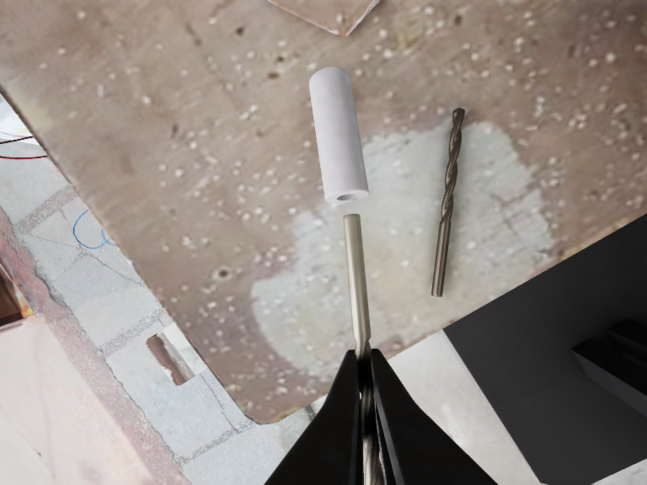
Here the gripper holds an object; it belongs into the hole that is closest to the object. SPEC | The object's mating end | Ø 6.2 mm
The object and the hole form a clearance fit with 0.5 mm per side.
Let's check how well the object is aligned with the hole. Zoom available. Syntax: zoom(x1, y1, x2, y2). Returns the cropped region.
zoom(250, 160, 390, 300)
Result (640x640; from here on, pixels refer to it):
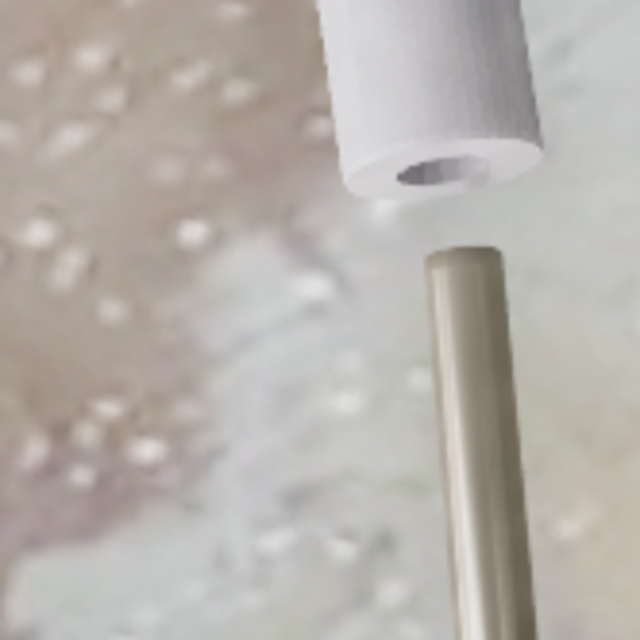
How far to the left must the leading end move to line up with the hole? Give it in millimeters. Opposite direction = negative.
0.5
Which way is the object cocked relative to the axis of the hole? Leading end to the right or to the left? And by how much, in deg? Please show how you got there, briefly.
Leading end at (463, 256)
20 mm back along its center line: (485, 513)
If it were straight, that would be at (501, 512)
The difference has a component of 15.9 px to the left
At about 13.3 px/mm, that's 15.9 / 13.3 = 1.2 mm
Its back end leans asin(1.2 / 20) = 3° that way, so its leading end points to the right
Answer: Right, 3°
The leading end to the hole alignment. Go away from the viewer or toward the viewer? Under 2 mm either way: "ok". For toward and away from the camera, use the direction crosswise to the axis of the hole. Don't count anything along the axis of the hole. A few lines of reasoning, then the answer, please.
Leading end at (463, 256), hole at (443, 171)
Gap along the axis ≈ 5.8 mm
Pushed straight in, it lands at (452, 184)
Its miss has a component of 14.3 px away from the viewer
Scale that way ≈ 3.41 px/mm
Offset = 14.3 / 3.41 = 4.2 mm
Answer: Toward
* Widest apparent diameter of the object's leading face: 80 px
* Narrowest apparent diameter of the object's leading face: 19 px
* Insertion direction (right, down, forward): [-0.14, -0.98, 0.13]
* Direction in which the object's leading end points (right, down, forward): [-0.07, -0.98, 0.17]
